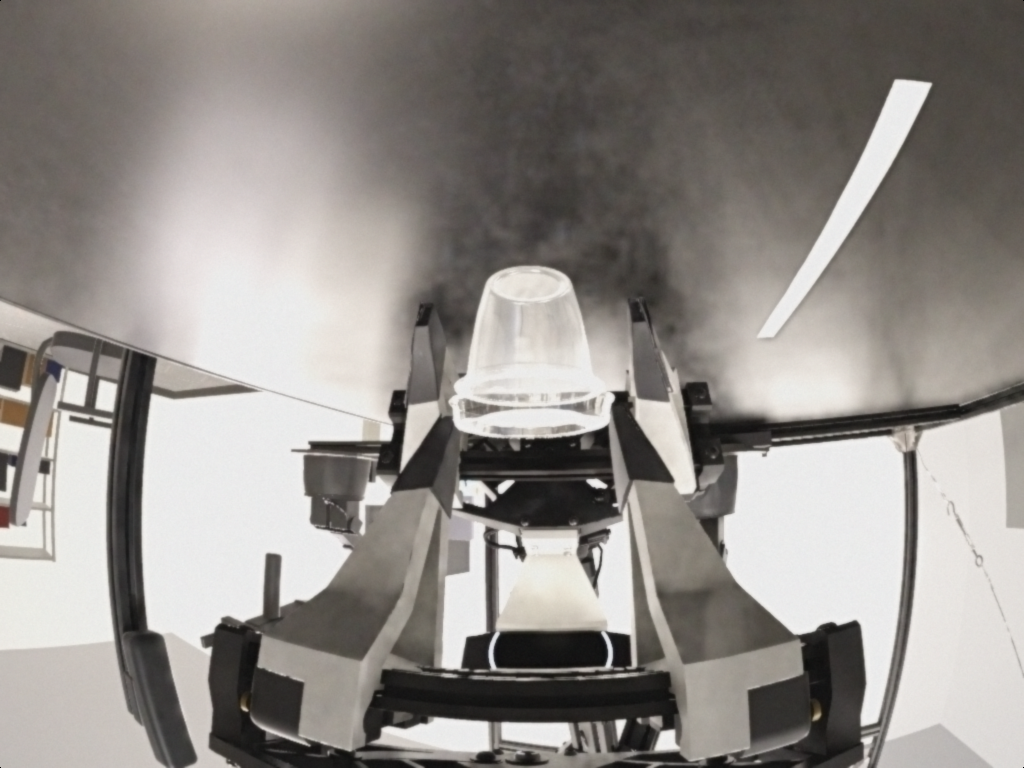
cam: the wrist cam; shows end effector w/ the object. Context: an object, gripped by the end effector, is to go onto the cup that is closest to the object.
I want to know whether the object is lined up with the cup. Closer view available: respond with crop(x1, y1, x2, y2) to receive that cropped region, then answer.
crop(360, 230, 670, 540)
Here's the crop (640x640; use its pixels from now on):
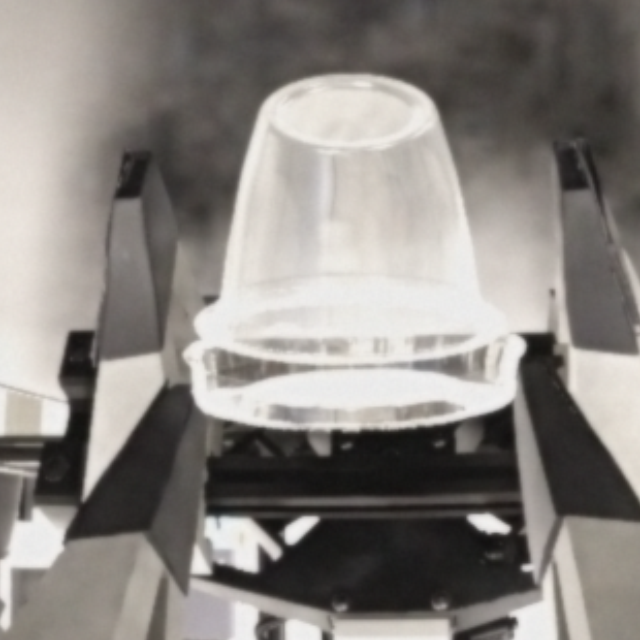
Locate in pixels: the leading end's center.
(354, 356)
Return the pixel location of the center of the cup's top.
(350, 336)
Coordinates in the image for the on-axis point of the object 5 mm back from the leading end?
(355, 392)
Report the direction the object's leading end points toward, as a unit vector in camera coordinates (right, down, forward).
[-0.02, -0.97, 0.24]
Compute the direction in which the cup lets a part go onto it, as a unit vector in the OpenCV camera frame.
[0.00, -0.97, 0.23]
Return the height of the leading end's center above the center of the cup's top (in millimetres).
3.4
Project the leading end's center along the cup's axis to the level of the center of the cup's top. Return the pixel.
(354, 333)
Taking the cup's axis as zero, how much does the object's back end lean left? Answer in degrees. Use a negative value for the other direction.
-1
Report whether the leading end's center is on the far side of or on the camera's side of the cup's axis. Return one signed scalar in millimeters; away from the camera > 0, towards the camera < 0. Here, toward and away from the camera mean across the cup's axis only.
-2.3
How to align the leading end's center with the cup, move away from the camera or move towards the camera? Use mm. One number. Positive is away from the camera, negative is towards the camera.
2.3
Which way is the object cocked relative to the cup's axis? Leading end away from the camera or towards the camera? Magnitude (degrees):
1° away
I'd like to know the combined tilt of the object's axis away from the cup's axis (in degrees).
1
